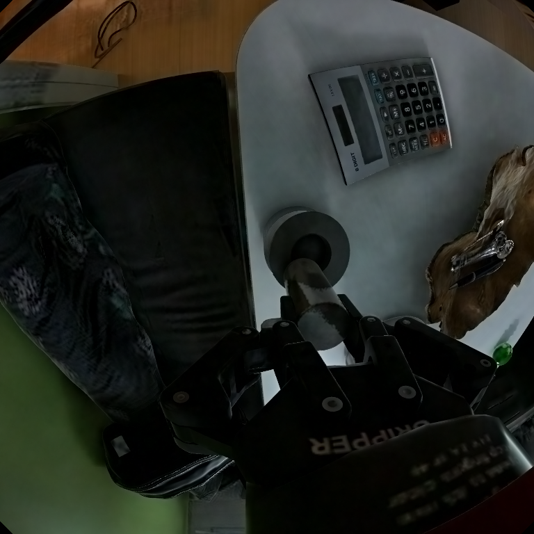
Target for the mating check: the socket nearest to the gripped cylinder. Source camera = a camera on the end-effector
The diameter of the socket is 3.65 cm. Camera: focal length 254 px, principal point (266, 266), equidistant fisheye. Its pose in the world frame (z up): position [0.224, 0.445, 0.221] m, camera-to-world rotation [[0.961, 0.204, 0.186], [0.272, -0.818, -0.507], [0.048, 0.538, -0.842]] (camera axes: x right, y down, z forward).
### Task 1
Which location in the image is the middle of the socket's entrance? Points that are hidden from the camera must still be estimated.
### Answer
(311, 254)
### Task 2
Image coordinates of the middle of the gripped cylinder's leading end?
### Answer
(302, 276)
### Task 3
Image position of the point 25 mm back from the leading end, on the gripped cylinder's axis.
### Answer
(307, 288)
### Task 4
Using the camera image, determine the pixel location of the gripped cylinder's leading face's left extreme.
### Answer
(283, 276)
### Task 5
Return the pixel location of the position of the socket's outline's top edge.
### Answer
(312, 233)
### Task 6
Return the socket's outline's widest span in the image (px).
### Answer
43
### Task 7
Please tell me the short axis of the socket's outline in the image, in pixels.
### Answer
40
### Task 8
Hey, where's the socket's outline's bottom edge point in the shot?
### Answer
(310, 275)
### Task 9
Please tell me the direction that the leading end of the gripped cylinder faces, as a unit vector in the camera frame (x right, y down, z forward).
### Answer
[-0.01, -0.32, 0.95]
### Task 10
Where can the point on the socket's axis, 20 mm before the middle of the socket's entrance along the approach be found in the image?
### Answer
(319, 259)
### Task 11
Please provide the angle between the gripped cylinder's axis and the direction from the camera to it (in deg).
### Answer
22
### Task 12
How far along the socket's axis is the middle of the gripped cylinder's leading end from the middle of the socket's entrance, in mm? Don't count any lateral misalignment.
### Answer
5.3 mm
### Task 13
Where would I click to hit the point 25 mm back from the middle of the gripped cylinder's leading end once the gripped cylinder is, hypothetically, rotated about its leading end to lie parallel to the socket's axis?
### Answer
(311, 284)
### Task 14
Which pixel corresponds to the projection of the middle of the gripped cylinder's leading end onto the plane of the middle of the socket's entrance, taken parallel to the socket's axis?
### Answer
(300, 274)
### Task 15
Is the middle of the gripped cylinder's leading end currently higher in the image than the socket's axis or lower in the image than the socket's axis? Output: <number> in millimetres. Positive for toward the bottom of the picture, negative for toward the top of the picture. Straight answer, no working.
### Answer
+17.0
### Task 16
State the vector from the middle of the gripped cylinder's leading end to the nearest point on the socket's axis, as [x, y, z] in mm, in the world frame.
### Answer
[4.8, 17.6, -6.4]
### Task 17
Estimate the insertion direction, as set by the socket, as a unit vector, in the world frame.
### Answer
[0.00, -0.34, -0.94]
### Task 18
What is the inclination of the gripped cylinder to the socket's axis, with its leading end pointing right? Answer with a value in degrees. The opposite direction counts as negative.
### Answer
+7
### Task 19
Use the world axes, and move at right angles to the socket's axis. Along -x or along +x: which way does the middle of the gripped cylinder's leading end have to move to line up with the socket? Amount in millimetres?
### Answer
4.8 mm +x
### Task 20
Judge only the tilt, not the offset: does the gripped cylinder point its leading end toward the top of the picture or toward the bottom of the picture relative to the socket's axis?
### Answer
up
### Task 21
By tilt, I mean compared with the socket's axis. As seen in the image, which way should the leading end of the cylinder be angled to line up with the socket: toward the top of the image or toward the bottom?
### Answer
bottom
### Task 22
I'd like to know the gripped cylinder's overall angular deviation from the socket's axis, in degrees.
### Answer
9
